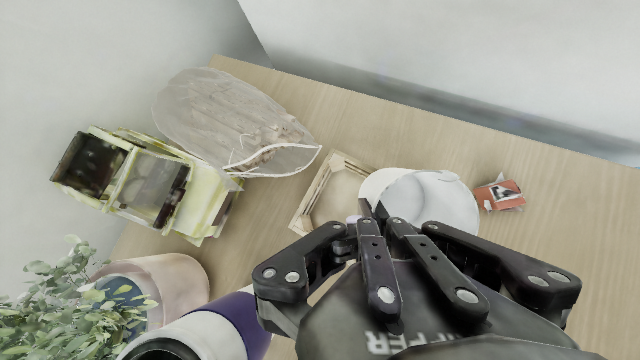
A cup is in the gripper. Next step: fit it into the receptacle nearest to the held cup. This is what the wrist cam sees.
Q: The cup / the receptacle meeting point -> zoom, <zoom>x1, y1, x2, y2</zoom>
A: <zoom>210, 60, 510, 360</zoom>
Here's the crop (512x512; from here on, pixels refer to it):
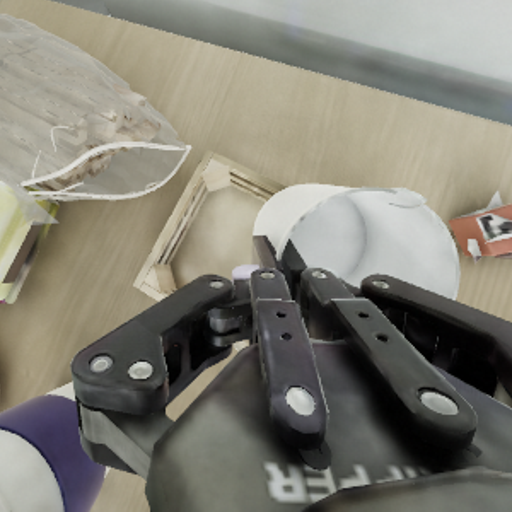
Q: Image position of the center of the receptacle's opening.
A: (273, 271)
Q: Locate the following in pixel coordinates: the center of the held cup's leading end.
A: (304, 235)
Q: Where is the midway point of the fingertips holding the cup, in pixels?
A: (267, 253)
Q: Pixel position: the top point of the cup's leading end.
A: (305, 184)
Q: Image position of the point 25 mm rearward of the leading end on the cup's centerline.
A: (317, 244)
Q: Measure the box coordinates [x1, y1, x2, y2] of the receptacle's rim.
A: [141, 157, 421, 408]
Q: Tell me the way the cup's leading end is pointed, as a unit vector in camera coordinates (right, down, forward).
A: [0.04, -0.13, 0.99]
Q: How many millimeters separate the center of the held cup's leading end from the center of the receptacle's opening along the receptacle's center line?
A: Hard to tell from nearly end-on: about 0 to 20 mm. A side view would help.
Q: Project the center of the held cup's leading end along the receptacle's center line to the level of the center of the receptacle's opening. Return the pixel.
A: (301, 236)
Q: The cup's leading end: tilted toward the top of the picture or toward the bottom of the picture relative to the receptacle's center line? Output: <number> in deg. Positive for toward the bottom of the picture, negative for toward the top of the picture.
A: -17.8
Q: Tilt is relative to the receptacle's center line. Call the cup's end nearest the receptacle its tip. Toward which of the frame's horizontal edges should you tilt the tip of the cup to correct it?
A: Toward the bottom edge
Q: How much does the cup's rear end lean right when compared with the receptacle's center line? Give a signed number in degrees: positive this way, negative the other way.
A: 6.2
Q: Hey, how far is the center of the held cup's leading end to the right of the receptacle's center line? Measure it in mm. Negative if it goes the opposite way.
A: 18.9
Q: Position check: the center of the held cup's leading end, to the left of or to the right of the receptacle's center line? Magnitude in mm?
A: 18.9 mm right
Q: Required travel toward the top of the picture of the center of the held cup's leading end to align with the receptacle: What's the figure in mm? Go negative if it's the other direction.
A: -22.8
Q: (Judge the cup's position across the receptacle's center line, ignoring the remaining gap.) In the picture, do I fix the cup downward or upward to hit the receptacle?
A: Fix it downward in the picture.
